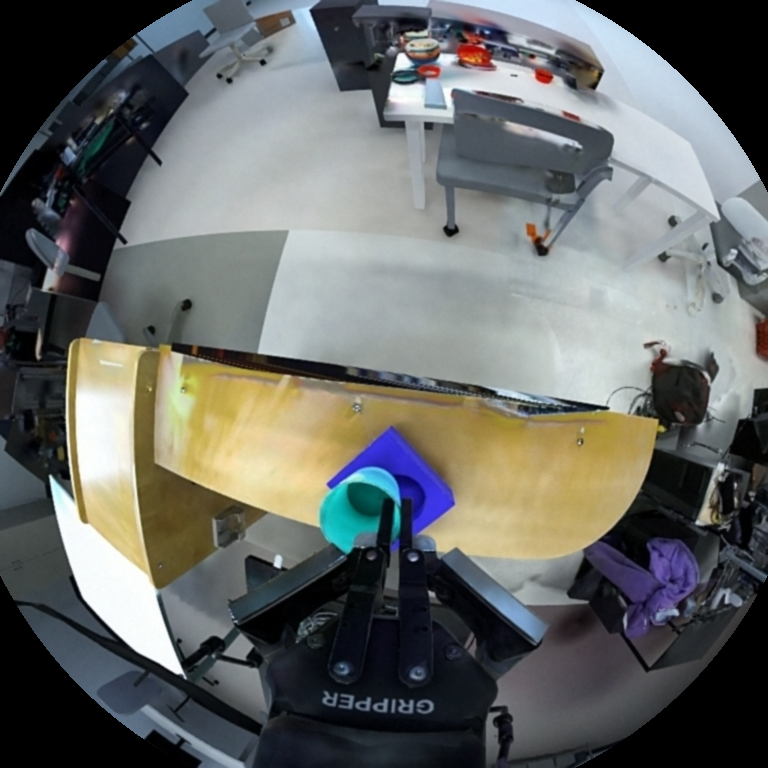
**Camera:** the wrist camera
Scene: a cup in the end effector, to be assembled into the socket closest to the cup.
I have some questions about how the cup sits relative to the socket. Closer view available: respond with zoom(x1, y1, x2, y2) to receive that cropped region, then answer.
zoom(300, 430, 460, 590)
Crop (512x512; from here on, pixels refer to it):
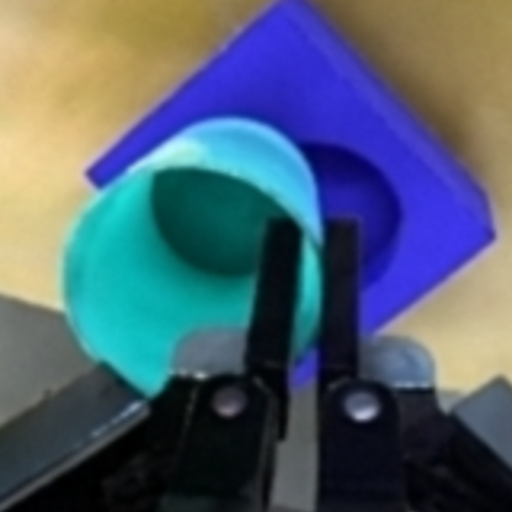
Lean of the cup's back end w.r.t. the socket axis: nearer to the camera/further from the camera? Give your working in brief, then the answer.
Leading end at (231, 199)
50 mm back along its center line: (196, 259)
If it were straight, that would be at (184, 284)
The difference has a component of 26.7 px nearer to the camera
At about 4.41 px/mm, that's 26.7 / 4.41 = 6.1 mm
Its back end leans asin(6.1 / 50) = 7° that way, so its leading end points further from the camera
Answer: Nearer
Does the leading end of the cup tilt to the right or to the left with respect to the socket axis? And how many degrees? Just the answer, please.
0 degrees
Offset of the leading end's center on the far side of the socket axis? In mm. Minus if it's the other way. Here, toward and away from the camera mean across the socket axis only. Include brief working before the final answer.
Leading end at (231, 199), socket at (313, 225)
Gap along the axis ≈ 15.9 mm
Pushed straight in, it lands at (242, 178)
Its miss has a component of 19.0 px nearer to the camera
Scale that way ≈ 3.49 px/mm
Offset = 19.0 / 3.49 = 5.4 mm
Answer: -5.4
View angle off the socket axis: 23 degrees
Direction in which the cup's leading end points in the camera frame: [0.10, 0.12, 0.99]
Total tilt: 7 degrees
